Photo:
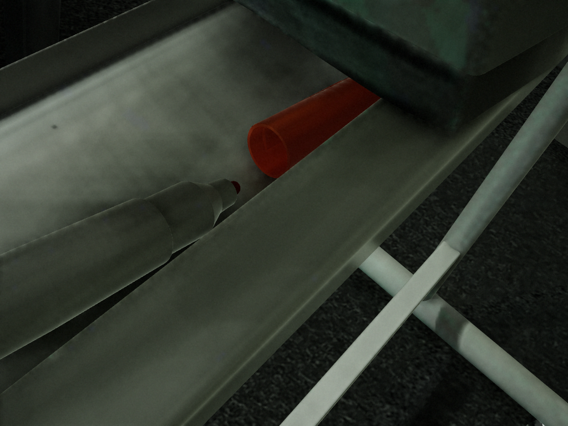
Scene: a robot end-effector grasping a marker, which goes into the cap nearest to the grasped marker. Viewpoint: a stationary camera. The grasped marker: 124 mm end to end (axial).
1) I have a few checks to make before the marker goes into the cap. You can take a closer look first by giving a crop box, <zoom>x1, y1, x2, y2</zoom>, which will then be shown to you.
<zoom>90, 90, 340, 340</zoom>
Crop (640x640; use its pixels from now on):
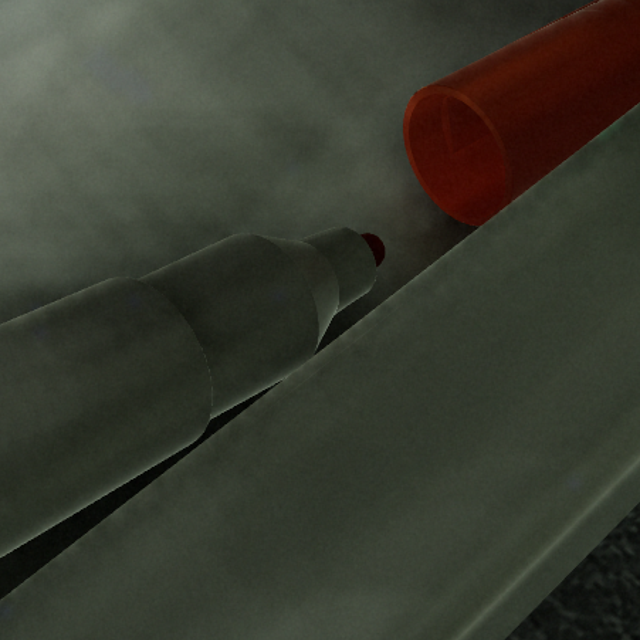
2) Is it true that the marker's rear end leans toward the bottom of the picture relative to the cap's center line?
No
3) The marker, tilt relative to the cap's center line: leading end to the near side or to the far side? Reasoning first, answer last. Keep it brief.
Leading end at (378, 245)
30 mm back along its center line: (149, 361)
If it were straight, that would be at (134, 384)
The difference has a component of 21.4 px to the near side
At about 5.16 px/mm, that's 21.4 / 5.16 = 4.1 mm
Its rear end leans asin(4.1 / 30) = 8° that way, so its leading end points to the far side
Answer: Far side
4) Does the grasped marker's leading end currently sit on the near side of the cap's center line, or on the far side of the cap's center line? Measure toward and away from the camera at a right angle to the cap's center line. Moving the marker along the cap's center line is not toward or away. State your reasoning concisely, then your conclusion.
Leading end at (378, 245), cap at (456, 156)
Gap along the axis ≈ 16.5 mm
Pushed straight in, it lands at (492, 180)
Its miss has a component of 20.4 px to the near side
Scale that way ≈ 5.97 px/mm
Offset = 20.4 / 5.97 = 3.4 mm
Answer: Near side
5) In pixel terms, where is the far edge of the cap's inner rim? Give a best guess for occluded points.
(421, 176)
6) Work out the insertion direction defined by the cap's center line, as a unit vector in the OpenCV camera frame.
[0.68, -0.43, 0.59]
